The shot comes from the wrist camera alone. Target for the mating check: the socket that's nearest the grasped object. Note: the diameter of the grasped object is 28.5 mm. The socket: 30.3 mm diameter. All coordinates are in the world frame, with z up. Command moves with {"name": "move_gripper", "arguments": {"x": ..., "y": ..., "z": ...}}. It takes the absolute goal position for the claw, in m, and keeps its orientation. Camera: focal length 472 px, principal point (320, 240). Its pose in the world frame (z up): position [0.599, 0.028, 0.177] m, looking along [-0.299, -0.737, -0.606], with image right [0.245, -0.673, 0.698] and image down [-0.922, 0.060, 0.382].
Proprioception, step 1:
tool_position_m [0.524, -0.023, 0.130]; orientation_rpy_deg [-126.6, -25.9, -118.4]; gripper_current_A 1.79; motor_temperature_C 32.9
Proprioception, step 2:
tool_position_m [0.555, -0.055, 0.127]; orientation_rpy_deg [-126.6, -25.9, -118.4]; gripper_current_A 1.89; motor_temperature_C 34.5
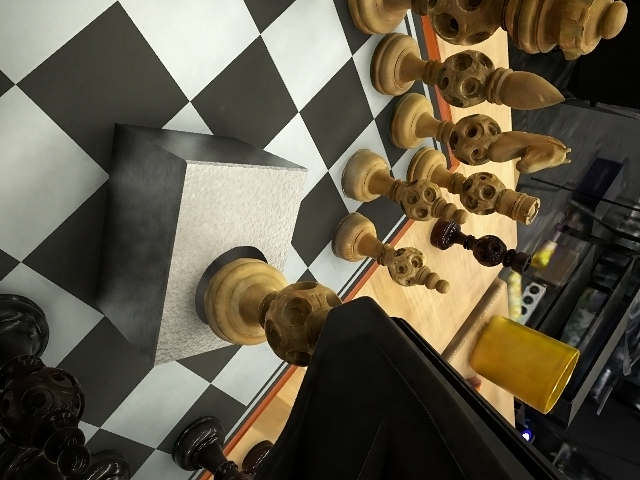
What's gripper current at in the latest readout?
1.89 A
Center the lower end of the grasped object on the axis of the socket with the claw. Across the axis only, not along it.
{"name": "move_gripper", "arguments": {"x": 0.557, "y": -0.055, "z": 0.127}}
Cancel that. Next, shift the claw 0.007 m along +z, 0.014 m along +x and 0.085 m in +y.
{"name": "move_gripper", "arguments": {"x": 0.569, "y": 0.030, "z": 0.134}}
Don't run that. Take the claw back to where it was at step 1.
{"name": "move_gripper", "arguments": {"x": 0.524, "y": -0.023, "z": 0.130}}
